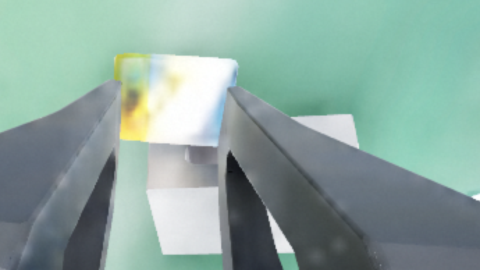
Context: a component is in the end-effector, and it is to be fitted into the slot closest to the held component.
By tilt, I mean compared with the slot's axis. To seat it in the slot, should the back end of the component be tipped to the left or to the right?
left
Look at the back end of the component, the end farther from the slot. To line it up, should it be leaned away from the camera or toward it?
Toward it
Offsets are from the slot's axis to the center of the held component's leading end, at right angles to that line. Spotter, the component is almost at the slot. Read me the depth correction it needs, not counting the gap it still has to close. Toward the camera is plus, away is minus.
+1.8 mm
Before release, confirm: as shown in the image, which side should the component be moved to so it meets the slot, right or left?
Right
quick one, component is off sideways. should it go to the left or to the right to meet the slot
to the right
